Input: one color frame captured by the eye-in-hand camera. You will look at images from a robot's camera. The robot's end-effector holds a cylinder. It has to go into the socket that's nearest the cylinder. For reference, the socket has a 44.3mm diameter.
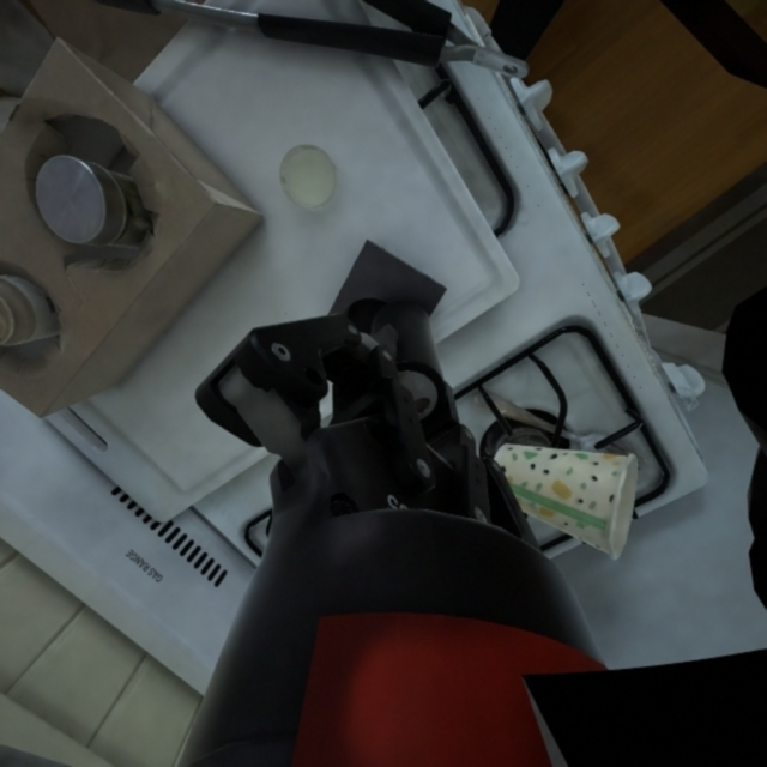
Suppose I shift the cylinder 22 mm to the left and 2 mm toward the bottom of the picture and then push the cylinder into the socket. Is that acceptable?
No. Tilt the cylinder's back end 9° toward the top of the picture, pivoting on its leading end. Then make that move, and slide it straight in.
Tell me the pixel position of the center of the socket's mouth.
(370, 330)
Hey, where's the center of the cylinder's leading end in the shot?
(401, 329)
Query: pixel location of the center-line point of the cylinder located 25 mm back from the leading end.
(402, 343)
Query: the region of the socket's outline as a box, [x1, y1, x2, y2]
[338, 298, 401, 360]
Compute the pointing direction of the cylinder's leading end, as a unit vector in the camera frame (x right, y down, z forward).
[0.03, -0.48, 0.88]
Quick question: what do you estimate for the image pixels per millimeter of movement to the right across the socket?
1.4
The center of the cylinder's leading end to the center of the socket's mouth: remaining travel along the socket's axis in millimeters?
Unclear from nearly end-on: roughly 0 to 15 mm. A look from the side would settle it.
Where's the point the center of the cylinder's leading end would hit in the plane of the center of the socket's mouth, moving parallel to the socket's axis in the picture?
(401, 328)
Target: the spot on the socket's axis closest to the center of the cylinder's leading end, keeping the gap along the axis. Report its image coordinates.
(369, 331)
